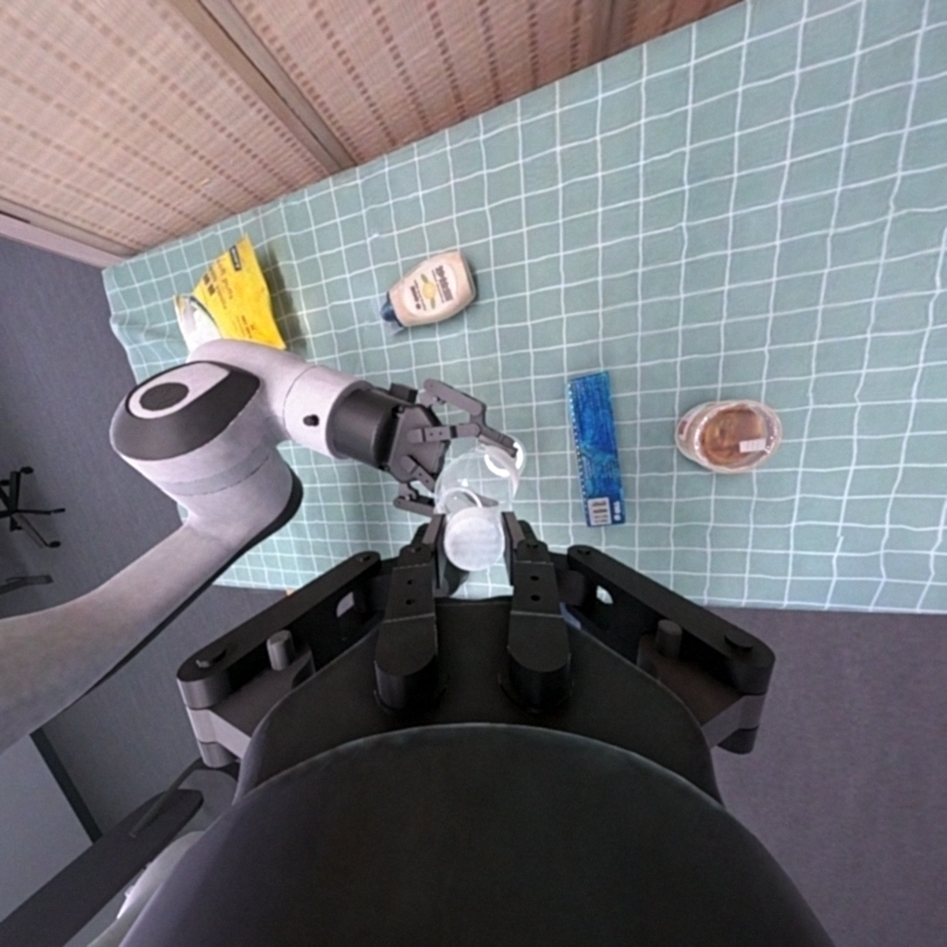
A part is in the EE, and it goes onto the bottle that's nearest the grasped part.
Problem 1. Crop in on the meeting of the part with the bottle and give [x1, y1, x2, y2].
[410, 410, 600, 600]
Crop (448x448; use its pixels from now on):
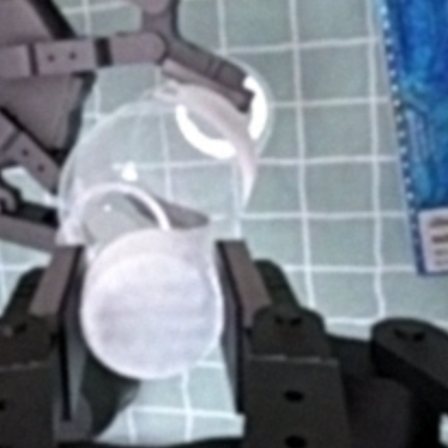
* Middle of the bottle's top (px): (102, 253)
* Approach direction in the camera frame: [0.25, -0.23, 0.94]
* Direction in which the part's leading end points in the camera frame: [-0.01, -0.30, 0.95]
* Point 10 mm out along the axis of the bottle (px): (89, 268)
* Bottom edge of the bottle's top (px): (102, 300)
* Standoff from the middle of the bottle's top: 19.4 mm
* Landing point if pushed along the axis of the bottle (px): (170, 256)
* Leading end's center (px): (151, 288)
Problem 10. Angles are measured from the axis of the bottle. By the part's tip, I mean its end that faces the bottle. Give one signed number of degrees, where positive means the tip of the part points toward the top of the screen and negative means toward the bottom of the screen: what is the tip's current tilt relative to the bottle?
4
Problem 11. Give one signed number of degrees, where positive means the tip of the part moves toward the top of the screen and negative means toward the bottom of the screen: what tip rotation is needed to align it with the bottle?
-4
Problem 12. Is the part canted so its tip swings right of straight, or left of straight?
Left
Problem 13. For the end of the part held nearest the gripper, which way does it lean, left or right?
right
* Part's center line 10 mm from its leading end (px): (151, 311)
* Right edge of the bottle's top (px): (151, 258)
